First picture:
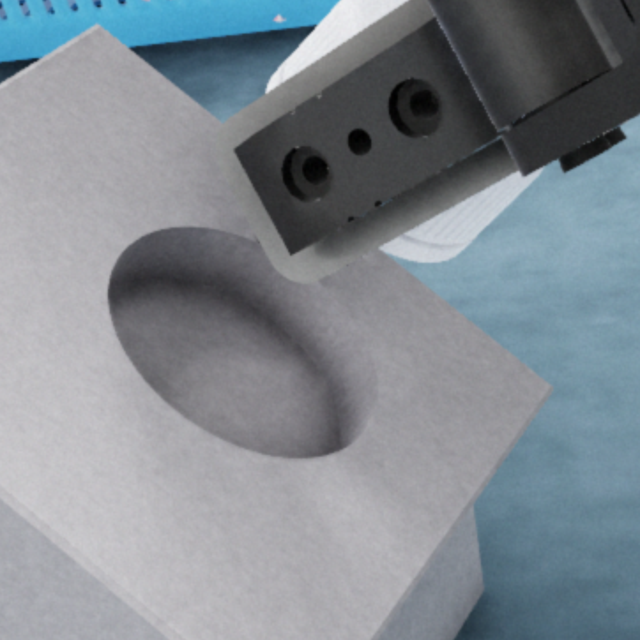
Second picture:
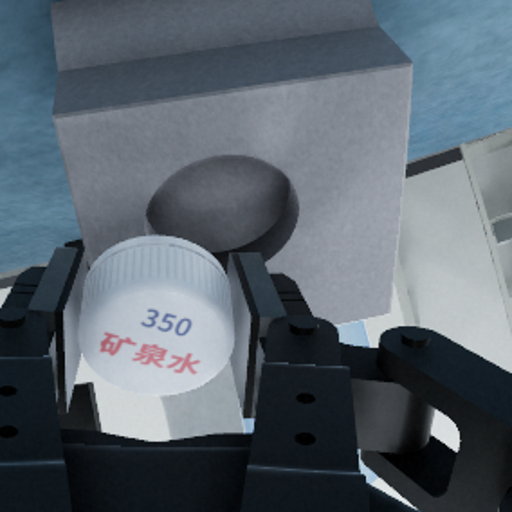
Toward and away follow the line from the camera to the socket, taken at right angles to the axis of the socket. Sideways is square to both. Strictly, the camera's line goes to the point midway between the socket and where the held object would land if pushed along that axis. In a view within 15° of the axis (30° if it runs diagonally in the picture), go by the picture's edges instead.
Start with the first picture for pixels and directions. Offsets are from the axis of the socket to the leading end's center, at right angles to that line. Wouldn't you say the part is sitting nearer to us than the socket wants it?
No
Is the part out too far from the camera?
Yes
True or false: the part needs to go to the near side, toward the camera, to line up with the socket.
True
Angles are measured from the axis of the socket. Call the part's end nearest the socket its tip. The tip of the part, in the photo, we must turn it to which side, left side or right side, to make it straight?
right
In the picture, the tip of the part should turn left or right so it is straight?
right
